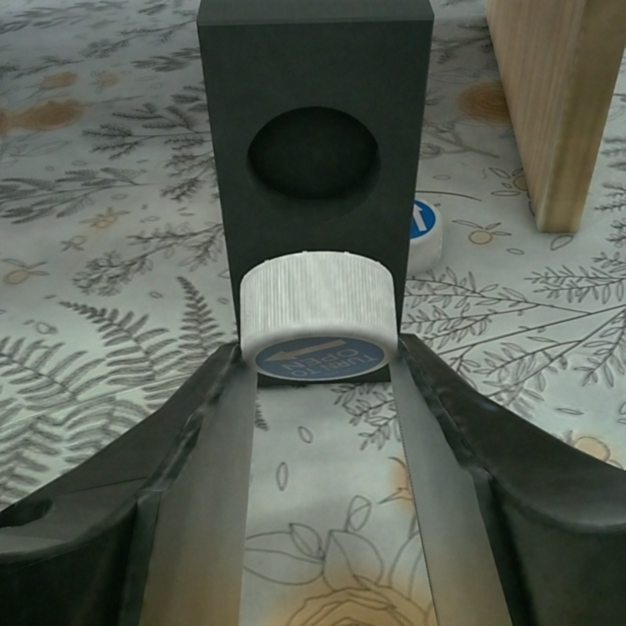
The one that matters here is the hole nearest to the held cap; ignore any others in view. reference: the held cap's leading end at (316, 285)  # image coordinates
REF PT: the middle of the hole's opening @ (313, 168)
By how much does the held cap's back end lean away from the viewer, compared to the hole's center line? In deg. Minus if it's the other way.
22

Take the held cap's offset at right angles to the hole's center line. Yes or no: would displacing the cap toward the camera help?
Yes
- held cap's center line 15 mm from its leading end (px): (319, 356)
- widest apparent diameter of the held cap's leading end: 152 px
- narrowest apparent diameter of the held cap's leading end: 64 px
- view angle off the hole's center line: 34°
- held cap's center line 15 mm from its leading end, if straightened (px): (319, 341)
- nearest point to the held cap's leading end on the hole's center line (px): (318, 274)
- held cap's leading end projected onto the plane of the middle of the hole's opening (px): (311, 178)
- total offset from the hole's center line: 3 mm
